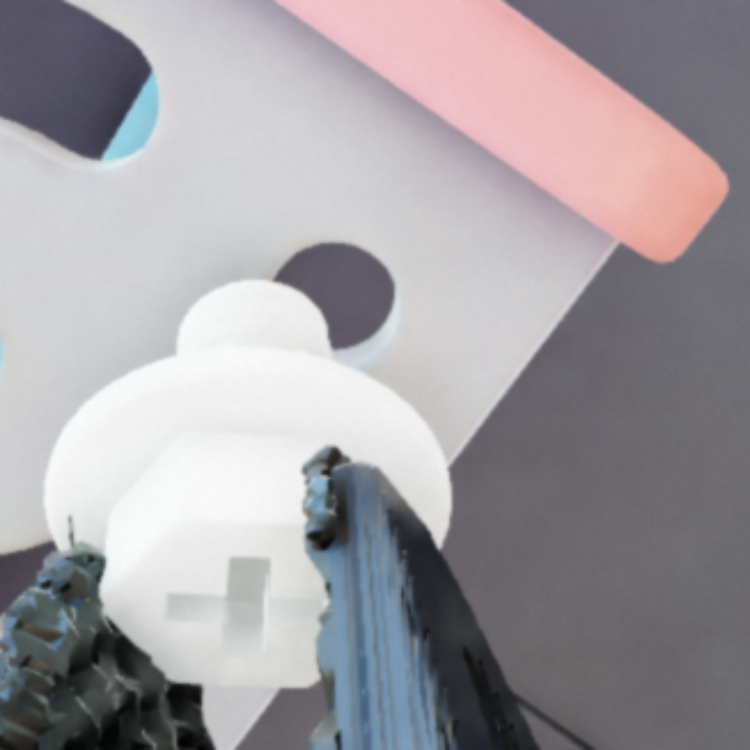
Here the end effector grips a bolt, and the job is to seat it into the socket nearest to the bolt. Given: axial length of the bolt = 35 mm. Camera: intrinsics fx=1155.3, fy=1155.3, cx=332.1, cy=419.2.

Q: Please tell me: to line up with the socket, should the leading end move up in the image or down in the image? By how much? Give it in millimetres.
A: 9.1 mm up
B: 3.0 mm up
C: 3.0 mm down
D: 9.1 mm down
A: C
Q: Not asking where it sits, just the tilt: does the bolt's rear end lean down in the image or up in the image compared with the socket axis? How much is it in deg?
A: Down, 22 degrees
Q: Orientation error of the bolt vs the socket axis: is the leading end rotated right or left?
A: Left
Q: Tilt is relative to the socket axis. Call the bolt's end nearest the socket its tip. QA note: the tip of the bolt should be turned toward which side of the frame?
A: Right
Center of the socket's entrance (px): (333, 309)
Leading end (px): (257, 327)
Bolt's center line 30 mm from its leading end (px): (250, 556)
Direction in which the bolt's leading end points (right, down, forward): [-0.03, -0.68, 0.74]
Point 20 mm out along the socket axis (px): (332, 361)
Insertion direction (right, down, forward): [0.00, -0.35, 0.94]
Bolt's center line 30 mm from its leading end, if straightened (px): (231, 435)
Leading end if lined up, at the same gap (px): (332, 355)
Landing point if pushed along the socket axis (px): (267, 284)
